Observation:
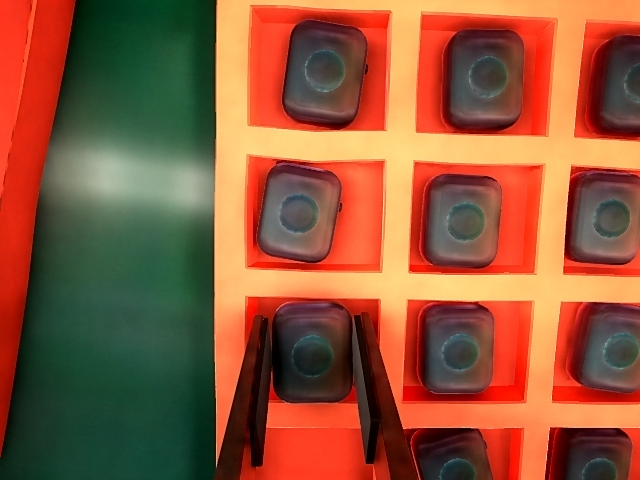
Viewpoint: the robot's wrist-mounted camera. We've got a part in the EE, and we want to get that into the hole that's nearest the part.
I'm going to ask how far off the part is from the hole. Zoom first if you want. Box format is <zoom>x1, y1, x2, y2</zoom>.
<zoom>190, 200, 440, 450</zoom>
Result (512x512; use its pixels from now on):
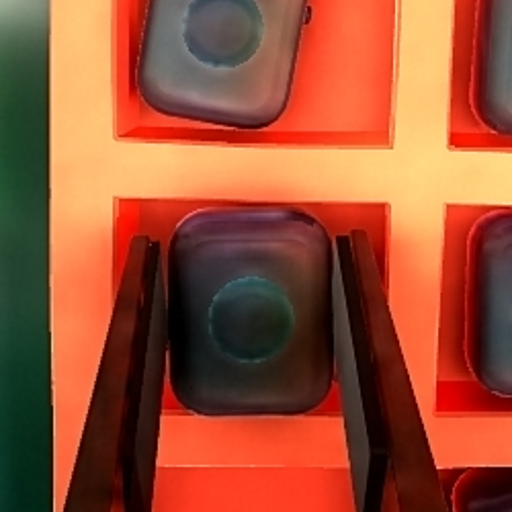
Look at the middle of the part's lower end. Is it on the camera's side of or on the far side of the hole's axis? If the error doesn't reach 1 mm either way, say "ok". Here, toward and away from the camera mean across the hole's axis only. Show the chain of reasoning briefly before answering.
Leading end at (251, 302), hole at (251, 308)
Gap along the axis ≈ 2.3 mm
Pushed straight in, it lands at (250, 299)
Its miss has a component of 9.2 px towards the camera
Scale that way ≈ 3.89 px/mm
Offset = 9.2 / 3.89 = 2.4 mm
So: Camera's side
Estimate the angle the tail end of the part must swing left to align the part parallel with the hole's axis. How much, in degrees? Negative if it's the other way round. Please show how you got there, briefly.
Leading end at (251, 302)
10 mm back along its center line: (251, 316)
If it were straight, that would be at (251, 319)
The difference has a component of 0.5 px left
At about 4.29 px/mm, that's 0.5 / 4.29 = 0.1 mm
Its tail end leans asin(0.1 / 10) = 1° that way, so its leading end points right
So: -1
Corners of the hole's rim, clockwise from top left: (117, 197), (391, 203), (382, 415), (113, 412)
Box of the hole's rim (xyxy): [113, 197, 391, 415]
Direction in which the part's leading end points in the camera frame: [-0.02, -0.02, 1.00]
